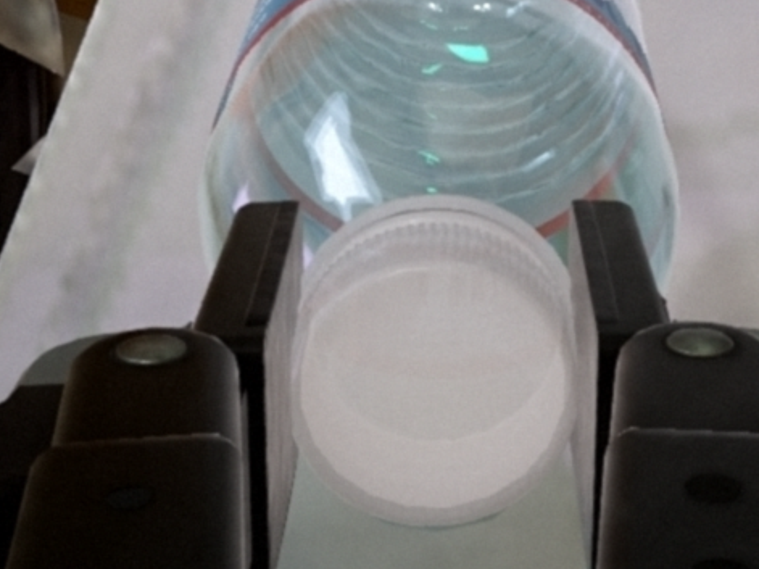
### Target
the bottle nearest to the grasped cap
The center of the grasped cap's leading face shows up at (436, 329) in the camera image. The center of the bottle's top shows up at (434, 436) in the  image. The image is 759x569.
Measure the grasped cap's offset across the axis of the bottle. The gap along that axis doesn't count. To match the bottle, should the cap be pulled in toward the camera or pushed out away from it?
Pushed out

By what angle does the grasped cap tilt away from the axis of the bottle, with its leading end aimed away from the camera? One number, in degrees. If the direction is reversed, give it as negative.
7.5

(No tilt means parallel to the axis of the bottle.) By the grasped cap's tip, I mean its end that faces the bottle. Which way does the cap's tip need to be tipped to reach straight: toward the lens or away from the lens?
Toward the lens, by 7.5°.
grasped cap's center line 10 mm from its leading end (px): (434, 374)
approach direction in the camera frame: [-0.06, -0.37, 0.93]
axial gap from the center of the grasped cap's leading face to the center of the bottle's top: 5 mm
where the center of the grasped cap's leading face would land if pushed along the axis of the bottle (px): (437, 303)
